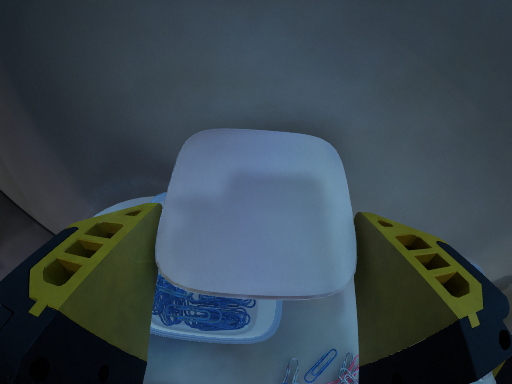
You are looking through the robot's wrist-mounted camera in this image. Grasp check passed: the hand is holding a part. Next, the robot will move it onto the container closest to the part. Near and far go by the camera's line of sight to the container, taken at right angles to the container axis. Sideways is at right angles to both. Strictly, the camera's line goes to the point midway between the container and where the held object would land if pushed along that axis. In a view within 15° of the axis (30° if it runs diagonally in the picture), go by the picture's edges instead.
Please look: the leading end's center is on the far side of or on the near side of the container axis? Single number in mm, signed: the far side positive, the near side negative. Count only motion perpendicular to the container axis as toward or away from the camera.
24.2
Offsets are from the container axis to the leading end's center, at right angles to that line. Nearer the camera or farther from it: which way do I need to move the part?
Nearer the camera.
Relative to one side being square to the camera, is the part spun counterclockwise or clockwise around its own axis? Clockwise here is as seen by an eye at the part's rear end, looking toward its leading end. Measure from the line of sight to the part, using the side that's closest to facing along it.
counterclockwise
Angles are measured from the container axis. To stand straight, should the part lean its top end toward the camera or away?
away
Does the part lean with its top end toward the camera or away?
toward
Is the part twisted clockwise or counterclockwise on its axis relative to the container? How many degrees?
1° clockwise
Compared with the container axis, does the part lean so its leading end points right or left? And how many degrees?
11° right
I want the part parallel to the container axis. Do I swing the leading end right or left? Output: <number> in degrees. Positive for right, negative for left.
-11
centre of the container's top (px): (209, 262)
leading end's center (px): (259, 204)
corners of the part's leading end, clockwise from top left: (188, 134), (334, 143), (356, 297), (151, 287)
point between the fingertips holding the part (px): (258, 217)
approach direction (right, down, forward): [-0.27, 0.55, 0.79]
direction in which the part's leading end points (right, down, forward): [-0.05, 0.52, 0.85]
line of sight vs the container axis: 18°
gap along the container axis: 26.8 mm
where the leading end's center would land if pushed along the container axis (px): (244, 230)
